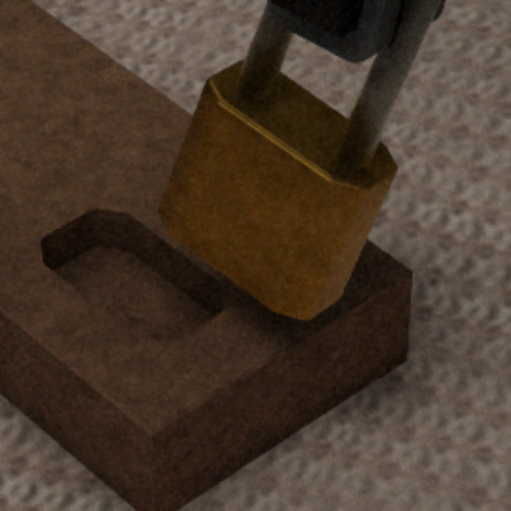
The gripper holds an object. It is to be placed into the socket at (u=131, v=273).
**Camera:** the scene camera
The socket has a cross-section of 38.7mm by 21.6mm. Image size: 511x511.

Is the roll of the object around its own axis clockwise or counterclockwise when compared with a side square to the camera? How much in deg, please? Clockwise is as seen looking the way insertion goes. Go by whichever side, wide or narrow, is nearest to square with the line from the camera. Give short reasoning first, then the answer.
Across its bottom, its midline runs from [172, 200] to [324, 312]
Square to the camera, that would run from [156, 218] to [338, 293]
So it's rolled about 22° clockwise
Answer: clockwise, 22°
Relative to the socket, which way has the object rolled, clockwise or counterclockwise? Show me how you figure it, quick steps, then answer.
Across its bottom, its midline runs from [172, 200] to [324, 312]
Matched to the socket, that would run from [184, 195] to [312, 318]
So it's rolled about 11° counterclockwise
Answer: counterclockwise
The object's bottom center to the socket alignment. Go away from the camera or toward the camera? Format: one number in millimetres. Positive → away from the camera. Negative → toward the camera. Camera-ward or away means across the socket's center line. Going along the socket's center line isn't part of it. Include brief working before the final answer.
Bottom at [247, 255], socket at [131, 273]
Gap along the axis ≈ 19.8 mm
Pushed straight in, it lands at [246, 334]
Its miss has a component of 62.8 px toward the camera
Scale that way ≈ 3.65 px/mm
Offset = 62.8 / 3.65 = 17.2 mm
Answer: 17.2
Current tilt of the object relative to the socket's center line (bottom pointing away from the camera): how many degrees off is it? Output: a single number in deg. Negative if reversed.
-3
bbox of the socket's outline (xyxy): [41, 209, 223, 341]
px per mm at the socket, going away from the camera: 3.6
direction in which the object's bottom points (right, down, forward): [-0.27, 0.75, 0.61]
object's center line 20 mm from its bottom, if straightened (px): [248, 171]
